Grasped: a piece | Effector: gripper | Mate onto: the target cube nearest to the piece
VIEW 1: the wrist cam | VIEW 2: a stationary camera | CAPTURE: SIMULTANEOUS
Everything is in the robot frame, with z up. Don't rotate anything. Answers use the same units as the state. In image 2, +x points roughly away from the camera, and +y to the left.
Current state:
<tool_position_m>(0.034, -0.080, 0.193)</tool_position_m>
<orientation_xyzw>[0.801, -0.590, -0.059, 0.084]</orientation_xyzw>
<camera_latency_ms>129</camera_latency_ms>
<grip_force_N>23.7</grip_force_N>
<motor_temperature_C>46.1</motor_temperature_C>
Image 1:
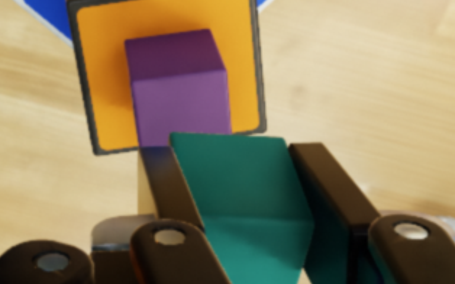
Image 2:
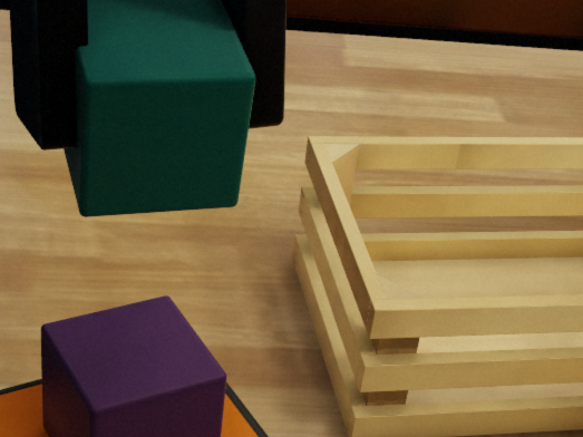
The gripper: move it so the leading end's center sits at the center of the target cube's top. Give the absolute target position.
(0.028, -0.079, 0.159)

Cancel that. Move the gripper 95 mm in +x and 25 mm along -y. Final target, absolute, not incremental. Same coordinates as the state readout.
(0.129, -0.105, 0.193)

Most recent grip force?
23.7 N
